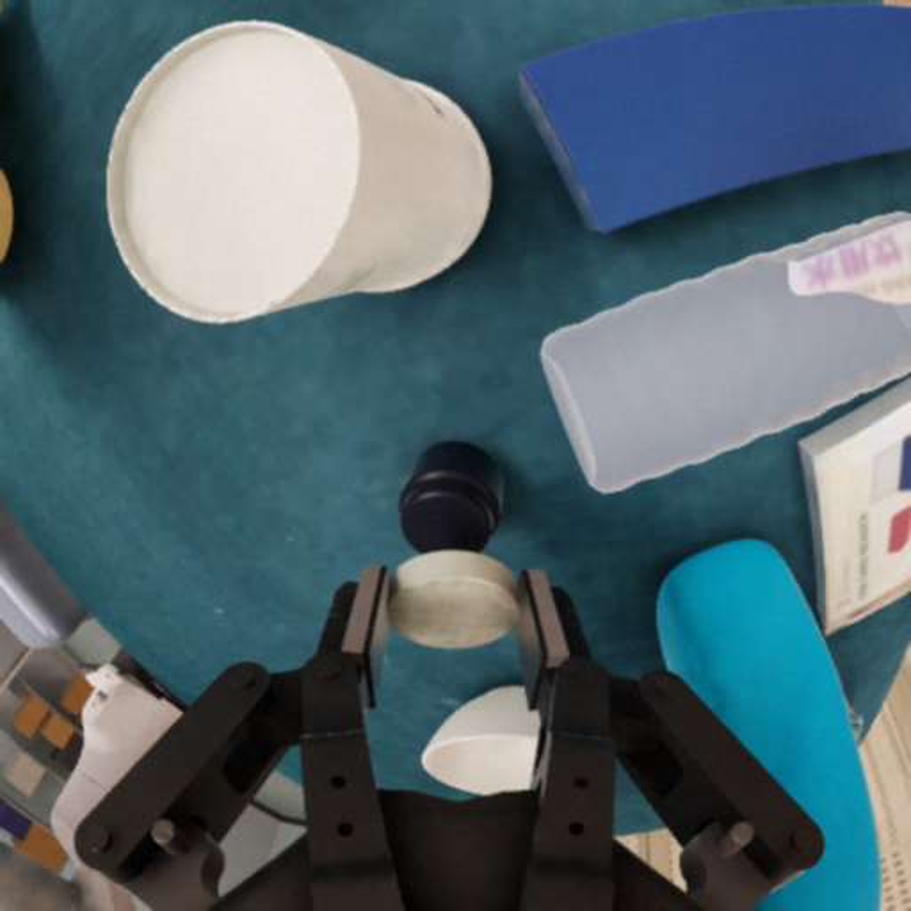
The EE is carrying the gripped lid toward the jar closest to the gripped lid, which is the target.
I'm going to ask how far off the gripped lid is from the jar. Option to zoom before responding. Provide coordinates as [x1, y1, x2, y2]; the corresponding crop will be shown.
[350, 470, 630, 750]
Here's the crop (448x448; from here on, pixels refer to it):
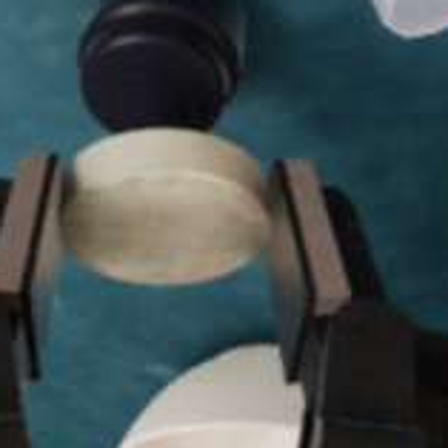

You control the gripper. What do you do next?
Tilt the gripped lid's rear end 10° to the left and 6° toward the viewer, pivoting on its leading end. Shift the gripped lid 7.2 mm to the left and 4.5 mm away from the viewer. Then guide it straight on.

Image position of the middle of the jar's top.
(150, 96)

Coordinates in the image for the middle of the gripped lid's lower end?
(163, 192)

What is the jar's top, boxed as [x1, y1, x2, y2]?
[79, 36, 224, 149]

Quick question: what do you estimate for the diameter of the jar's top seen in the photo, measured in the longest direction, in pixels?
148

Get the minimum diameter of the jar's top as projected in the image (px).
111

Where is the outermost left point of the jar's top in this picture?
(78, 79)

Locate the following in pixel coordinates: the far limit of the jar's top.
(139, 148)

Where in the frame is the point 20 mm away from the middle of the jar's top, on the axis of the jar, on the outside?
(135, 155)

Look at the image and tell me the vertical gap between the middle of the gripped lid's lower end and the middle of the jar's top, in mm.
32.6

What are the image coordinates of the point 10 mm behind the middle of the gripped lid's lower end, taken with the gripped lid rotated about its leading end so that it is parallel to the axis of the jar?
(155, 231)

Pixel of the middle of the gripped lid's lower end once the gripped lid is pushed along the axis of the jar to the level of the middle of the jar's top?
(184, 89)

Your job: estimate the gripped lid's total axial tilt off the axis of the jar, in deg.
11
